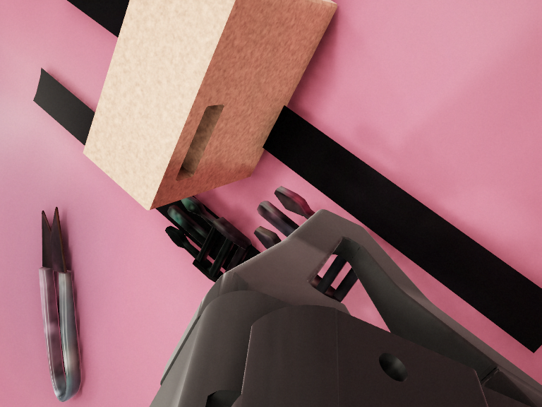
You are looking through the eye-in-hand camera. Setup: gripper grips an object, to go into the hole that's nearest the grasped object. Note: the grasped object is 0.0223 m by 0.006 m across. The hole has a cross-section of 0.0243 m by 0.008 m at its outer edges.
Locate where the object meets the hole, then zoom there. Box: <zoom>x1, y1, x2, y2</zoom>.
<zoom>160, 40, 480, 360</zoom>
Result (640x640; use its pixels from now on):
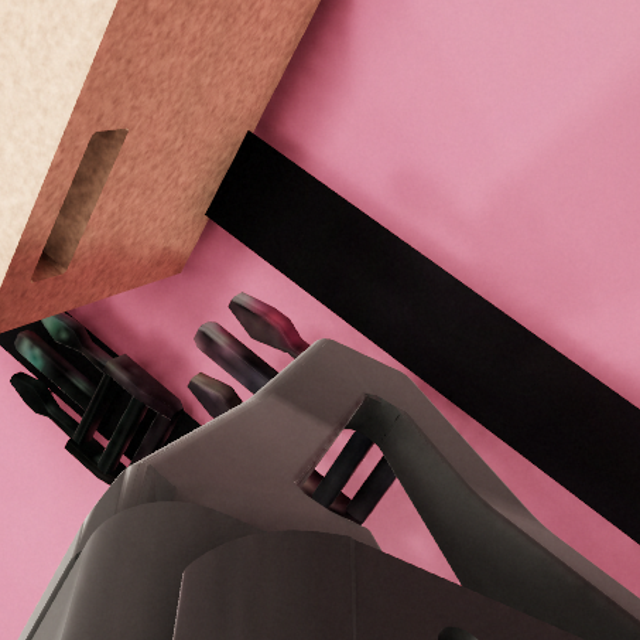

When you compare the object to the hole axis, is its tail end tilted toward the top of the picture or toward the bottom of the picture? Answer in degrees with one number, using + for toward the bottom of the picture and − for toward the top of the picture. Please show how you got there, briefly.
Leading end at (201, 330)
30 mm back along its center line: (358, 459)
If it were straight, that would be at (358, 457)
The difference has a component of 1.2 px toward the bottom of the picture
At about 7.09 px/mm, that's 1.2 / 7.09 = 0.2 mm
Its tail end leans asin(0.2 / 30) = 0° that way
Answer: 0

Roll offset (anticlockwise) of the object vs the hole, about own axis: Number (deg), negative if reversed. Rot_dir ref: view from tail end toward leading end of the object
7

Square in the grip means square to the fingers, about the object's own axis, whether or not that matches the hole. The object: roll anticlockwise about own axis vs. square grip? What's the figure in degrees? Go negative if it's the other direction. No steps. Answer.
7

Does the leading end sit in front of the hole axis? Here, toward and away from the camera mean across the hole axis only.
no

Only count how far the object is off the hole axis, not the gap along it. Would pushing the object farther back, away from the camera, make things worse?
Yes
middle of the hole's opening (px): (78, 207)
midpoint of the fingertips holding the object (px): (318, 425)
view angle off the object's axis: 73 degrees
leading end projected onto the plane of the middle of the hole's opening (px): (114, 260)
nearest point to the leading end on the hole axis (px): (175, 285)
